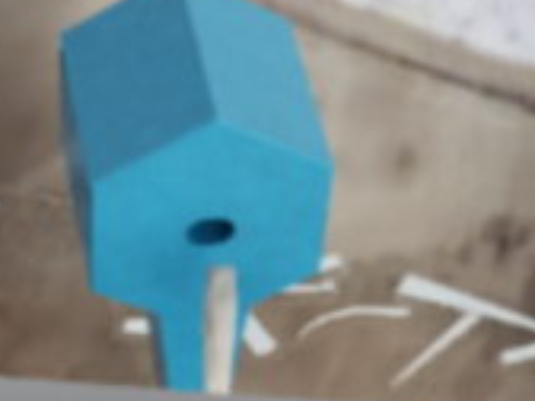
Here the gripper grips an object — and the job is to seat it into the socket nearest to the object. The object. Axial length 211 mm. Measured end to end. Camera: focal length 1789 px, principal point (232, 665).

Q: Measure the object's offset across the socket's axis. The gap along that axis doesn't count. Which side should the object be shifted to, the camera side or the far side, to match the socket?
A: The far side, 2.1 mm.
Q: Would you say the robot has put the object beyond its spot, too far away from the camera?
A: No
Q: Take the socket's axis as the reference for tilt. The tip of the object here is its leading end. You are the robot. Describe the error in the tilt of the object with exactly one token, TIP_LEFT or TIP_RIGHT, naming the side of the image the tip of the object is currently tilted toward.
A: TIP_RIGHT
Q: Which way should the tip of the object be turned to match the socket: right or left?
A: Left
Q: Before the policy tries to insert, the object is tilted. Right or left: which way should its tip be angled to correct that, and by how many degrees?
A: Left, 12 degrees
